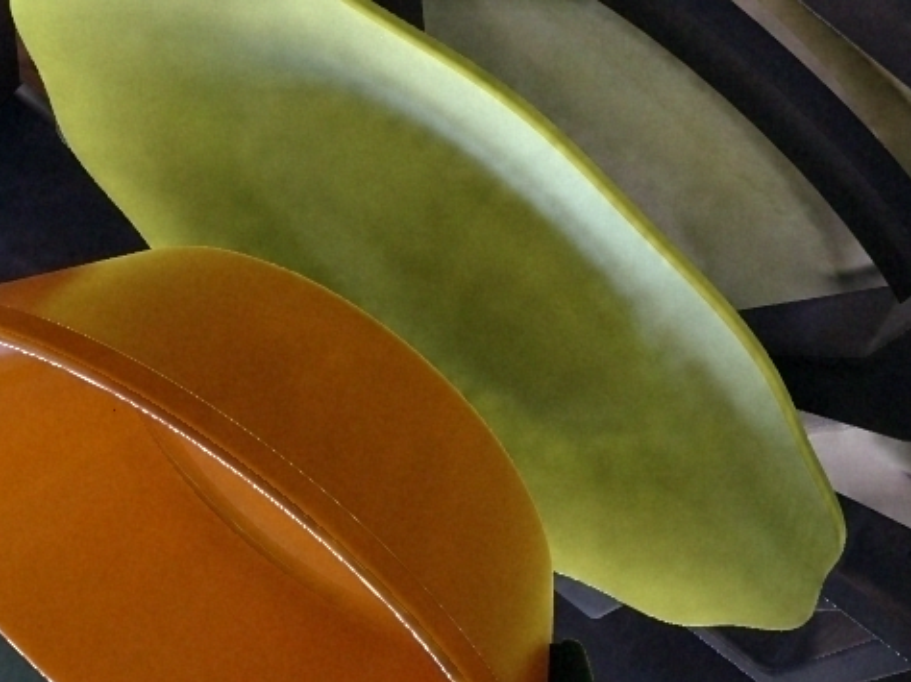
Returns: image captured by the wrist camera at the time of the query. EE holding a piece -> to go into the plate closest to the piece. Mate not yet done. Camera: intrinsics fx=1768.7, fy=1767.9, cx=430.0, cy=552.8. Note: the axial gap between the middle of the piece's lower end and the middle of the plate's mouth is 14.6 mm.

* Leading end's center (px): [334, 448]
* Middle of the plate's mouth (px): [402, 316]
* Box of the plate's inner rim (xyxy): [93, 6, 741, 568]
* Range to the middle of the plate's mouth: 18.2 cm
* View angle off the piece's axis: 63 degrees
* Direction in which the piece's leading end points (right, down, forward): [0.54, -0.72, 0.45]
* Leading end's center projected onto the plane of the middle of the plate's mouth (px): [418, 342]
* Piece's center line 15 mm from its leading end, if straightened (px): [243, 561]

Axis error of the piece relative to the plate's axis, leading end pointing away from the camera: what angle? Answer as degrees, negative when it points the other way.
11

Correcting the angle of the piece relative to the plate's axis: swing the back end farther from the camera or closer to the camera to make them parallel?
Farther

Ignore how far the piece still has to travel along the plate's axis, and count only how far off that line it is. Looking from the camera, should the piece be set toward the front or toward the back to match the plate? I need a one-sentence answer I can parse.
It should be set toward the front.

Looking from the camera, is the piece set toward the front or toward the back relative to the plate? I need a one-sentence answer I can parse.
It is set toward the back.
